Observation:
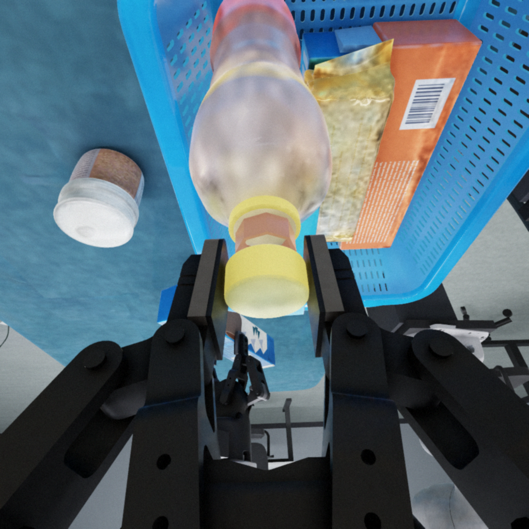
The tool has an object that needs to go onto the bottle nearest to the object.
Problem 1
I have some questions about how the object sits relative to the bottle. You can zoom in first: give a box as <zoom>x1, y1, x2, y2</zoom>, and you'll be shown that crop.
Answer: <zoom>200, 200, 340, 340</zoom>
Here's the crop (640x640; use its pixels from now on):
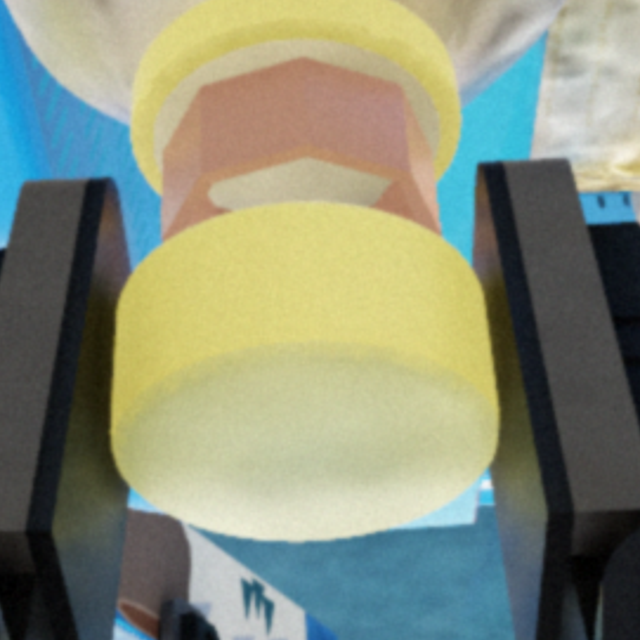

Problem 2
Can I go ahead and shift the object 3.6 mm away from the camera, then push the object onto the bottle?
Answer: Yes. It's already straight, so go ahead.

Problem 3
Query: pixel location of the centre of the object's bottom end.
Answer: (300, 309)

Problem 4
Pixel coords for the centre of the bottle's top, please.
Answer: (301, 238)

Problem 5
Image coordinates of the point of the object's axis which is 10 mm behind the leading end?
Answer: (305, 416)

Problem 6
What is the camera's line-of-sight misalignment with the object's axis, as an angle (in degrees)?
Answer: 54.5

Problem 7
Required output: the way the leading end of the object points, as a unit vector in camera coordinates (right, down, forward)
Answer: [-0.04, -0.81, 0.59]

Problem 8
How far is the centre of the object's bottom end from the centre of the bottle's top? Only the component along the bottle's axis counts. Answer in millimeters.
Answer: 10.0 mm

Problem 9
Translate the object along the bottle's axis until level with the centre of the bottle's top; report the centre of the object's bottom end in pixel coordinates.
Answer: (295, 212)

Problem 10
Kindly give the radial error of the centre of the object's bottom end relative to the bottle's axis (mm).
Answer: 3.6
